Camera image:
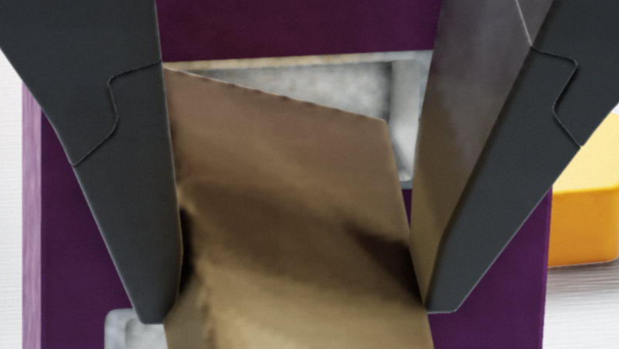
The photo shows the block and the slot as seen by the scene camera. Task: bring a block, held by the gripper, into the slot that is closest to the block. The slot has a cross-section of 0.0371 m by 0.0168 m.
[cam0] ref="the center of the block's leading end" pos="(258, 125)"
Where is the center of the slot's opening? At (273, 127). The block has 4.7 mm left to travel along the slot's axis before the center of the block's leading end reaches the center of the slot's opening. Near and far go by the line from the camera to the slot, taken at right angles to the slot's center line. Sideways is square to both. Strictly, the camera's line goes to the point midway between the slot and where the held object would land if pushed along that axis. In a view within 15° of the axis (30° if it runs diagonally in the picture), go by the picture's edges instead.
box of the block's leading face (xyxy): [126, 62, 389, 186]
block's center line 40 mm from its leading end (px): (312, 332)
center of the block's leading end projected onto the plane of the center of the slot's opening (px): (251, 109)

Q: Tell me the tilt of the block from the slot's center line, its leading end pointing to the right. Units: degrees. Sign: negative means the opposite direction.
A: +6

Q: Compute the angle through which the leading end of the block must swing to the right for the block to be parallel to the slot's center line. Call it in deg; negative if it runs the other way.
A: -6

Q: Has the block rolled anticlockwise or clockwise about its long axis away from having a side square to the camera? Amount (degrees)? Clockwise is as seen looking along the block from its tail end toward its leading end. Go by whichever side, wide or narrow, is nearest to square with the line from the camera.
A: clockwise, 34°

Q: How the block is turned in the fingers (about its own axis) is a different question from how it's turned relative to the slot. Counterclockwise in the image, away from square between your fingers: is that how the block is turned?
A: No

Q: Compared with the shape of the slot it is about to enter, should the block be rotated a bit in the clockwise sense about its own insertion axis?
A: No

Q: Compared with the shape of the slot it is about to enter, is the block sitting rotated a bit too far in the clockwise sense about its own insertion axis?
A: Yes

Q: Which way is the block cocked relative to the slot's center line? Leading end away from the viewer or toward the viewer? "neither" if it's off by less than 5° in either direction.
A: toward

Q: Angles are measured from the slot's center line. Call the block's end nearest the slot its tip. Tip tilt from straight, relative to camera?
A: 11° toward the camera.

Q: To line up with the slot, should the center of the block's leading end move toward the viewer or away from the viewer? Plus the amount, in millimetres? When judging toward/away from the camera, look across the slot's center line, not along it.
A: away, 3.5 mm

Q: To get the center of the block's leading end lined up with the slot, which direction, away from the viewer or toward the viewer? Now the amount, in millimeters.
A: away, 3.5 mm
